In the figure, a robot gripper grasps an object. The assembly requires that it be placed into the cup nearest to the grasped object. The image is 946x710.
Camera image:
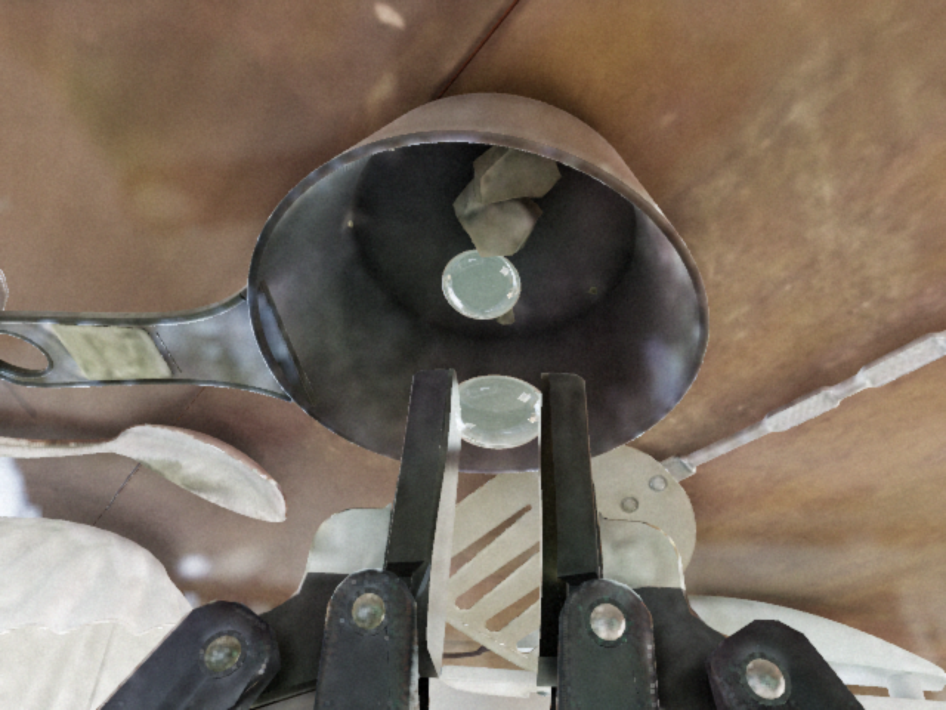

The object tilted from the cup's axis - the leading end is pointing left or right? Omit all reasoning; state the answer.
left
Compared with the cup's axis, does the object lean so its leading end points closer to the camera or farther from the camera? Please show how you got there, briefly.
If it were straight, the object would be seen about 46° from end-on
It's seen about 60° from end-on
Its tail end leans 60 - 46 = 14° farther from the camera, so its leading end points closer to the camera
=> closer
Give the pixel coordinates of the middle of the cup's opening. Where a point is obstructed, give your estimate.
x=470, y=343
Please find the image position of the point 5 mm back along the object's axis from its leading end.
x=495, y=419
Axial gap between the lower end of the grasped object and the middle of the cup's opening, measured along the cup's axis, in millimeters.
10.1 mm
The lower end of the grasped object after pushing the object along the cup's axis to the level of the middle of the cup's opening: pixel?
x=503, y=359
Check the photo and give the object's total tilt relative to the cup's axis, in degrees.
14
